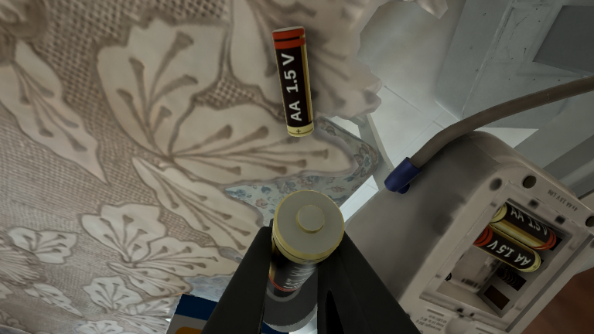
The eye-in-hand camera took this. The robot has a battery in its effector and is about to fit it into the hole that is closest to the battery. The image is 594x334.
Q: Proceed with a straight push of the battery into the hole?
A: No. Swing the battery's rear end 9 deg left and 4 deg toward the top of the picture, pivoting on its leading end. Shift the battery 4.0 mm left and 3.7 mm toward the top of the picture. Then slide it straight in.
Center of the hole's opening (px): (282, 279)
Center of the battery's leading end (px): (287, 270)
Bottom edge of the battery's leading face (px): (287, 291)
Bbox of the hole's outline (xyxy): [266, 262, 299, 297]
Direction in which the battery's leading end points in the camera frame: [-0.12, 0.56, 0.82]
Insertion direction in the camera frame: [0.03, 0.62, 0.78]
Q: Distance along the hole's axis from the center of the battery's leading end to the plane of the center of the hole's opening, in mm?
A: Hard to tell when looking along the axis: roughly 20 to 33 mm. A side view would settle it.
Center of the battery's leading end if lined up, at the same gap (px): (277, 259)
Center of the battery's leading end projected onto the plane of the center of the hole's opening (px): (291, 287)
